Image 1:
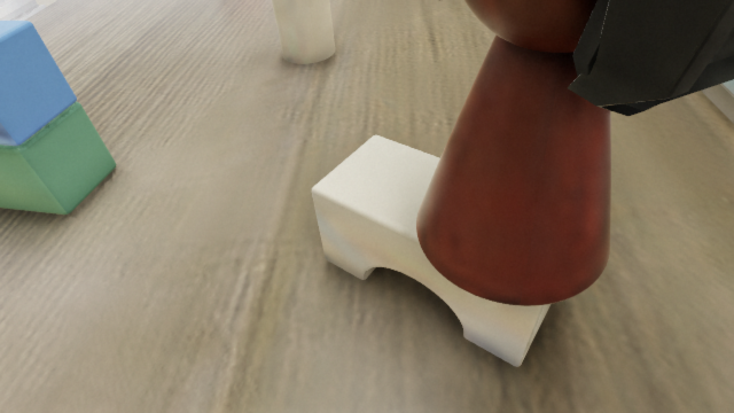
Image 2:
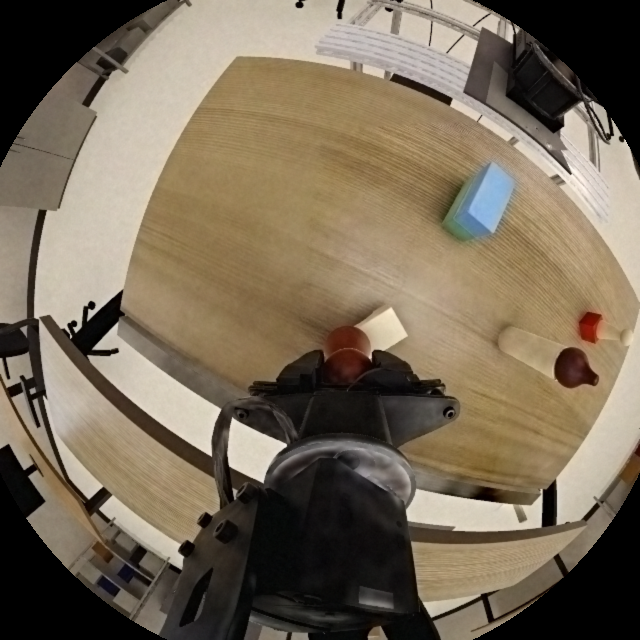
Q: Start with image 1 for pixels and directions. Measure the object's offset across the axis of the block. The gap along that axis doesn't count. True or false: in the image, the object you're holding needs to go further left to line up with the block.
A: True
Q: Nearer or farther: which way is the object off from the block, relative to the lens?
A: Nearer
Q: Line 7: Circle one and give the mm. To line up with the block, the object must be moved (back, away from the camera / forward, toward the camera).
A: Back, away from the camera, 11 mm
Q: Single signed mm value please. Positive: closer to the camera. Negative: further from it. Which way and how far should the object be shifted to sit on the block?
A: -11
